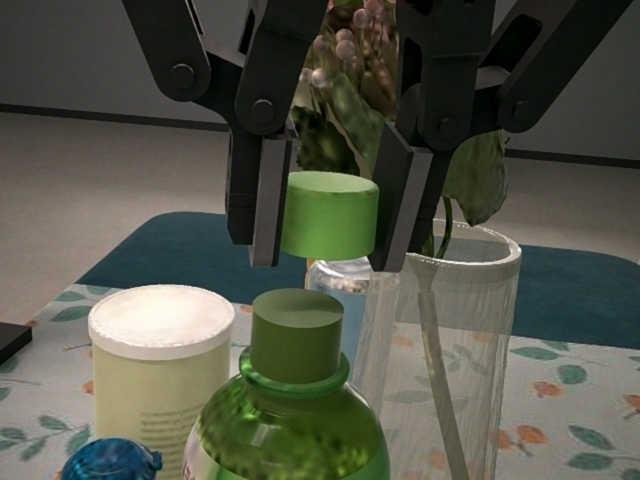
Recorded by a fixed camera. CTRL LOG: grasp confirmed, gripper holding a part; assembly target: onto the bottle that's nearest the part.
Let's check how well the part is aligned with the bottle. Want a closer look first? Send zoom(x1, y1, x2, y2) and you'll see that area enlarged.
zoom(180, 160, 440, 420)
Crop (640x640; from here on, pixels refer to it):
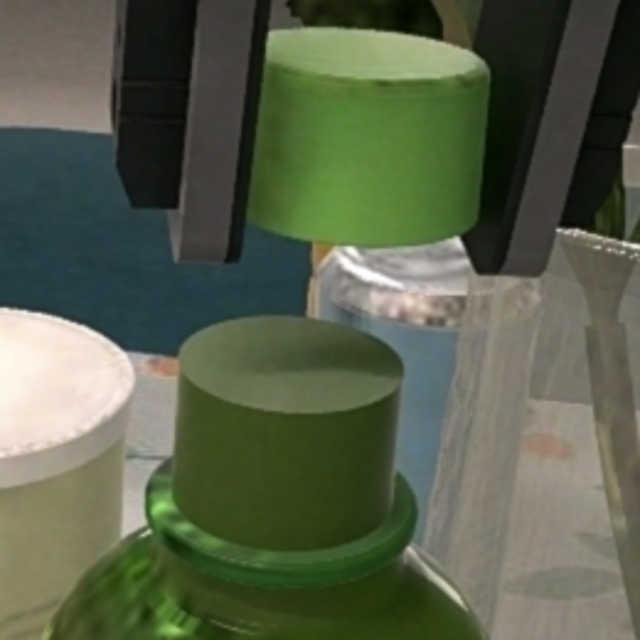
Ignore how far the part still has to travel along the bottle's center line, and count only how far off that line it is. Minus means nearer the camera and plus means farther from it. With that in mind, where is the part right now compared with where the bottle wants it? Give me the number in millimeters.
+6 mm
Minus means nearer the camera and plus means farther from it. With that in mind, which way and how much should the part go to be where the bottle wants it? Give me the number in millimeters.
-6 mm
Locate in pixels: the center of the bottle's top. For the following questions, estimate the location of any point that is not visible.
(291, 360)
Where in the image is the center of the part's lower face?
(350, 205)
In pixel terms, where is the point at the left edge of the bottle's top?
(177, 352)
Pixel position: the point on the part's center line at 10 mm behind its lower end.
(357, 121)
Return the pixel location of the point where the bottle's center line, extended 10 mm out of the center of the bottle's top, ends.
(297, 280)
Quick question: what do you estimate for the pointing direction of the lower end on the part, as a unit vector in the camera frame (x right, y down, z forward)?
[-0.07, 0.95, 0.30]
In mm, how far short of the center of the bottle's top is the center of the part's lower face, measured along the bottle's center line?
17 mm
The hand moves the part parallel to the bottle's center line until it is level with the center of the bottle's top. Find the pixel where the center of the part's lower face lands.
(339, 344)
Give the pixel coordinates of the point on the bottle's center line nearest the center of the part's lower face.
(302, 218)
